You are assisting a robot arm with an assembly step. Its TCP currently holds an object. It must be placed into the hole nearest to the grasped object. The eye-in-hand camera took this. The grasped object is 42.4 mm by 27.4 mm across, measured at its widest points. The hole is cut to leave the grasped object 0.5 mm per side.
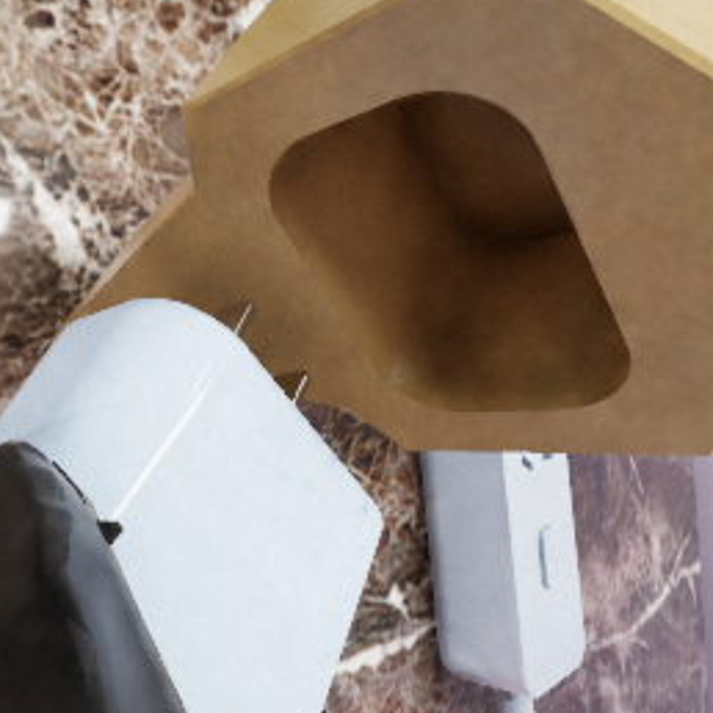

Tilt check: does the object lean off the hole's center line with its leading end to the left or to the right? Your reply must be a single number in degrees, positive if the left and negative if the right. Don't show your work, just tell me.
3
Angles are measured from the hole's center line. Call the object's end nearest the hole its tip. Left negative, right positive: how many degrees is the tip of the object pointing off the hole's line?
-3°
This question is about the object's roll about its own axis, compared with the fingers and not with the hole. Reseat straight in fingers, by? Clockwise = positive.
+4°
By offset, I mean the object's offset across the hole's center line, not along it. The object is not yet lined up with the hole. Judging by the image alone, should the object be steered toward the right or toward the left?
Toward the right
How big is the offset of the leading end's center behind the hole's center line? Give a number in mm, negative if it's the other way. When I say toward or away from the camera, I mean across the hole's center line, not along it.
14.6
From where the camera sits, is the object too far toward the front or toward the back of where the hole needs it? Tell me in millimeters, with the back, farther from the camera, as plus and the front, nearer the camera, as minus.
+14.6 mm
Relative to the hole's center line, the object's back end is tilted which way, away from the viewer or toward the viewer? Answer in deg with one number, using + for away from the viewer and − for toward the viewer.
-3
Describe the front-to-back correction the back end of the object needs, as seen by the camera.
Leaning away from the camera
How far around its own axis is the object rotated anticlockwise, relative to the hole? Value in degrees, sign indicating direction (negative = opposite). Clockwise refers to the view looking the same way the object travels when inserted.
3
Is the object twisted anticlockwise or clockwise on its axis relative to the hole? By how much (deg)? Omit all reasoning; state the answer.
Anticlockwise, 3°
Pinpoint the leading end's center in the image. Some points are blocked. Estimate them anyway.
x=265, y=342
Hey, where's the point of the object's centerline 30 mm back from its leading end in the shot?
x=165, y=536
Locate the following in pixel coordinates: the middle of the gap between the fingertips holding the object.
x=143, y=620
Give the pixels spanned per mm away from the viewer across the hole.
6.9
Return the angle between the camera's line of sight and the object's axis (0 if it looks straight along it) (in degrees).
51°
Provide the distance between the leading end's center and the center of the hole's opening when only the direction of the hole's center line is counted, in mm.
7.0 mm
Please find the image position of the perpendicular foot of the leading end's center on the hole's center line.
x=419, y=325
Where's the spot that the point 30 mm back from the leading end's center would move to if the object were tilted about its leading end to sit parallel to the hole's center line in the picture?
x=152, y=534
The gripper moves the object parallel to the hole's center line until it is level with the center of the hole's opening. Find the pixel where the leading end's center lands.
x=286, y=305
